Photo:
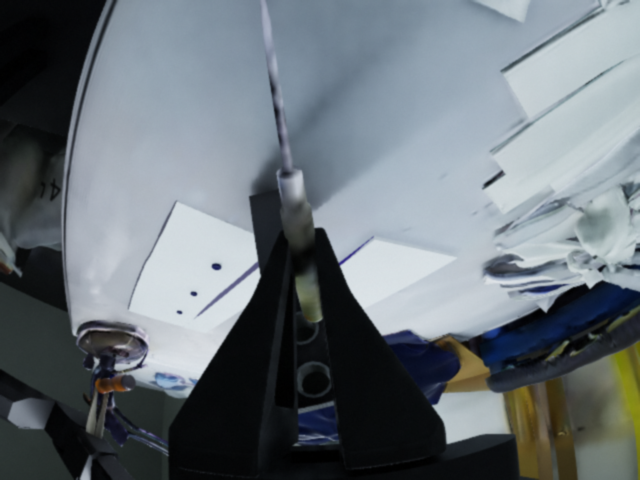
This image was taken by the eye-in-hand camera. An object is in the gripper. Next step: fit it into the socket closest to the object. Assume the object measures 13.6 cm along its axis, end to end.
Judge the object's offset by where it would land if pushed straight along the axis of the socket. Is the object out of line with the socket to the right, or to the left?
right

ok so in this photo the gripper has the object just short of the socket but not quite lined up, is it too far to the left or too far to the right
too far to the right

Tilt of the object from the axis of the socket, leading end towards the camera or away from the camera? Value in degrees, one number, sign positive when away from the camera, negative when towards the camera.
-6

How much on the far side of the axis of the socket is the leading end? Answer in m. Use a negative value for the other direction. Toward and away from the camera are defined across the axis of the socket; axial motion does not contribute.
0.0038

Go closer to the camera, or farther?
Closer.

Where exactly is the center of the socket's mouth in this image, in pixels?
(300, 327)

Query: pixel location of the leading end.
(314, 315)

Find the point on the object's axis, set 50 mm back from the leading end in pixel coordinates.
(303, 253)

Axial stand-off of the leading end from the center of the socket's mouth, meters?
0.0014 m

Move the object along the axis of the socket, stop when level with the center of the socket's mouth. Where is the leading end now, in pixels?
(314, 316)
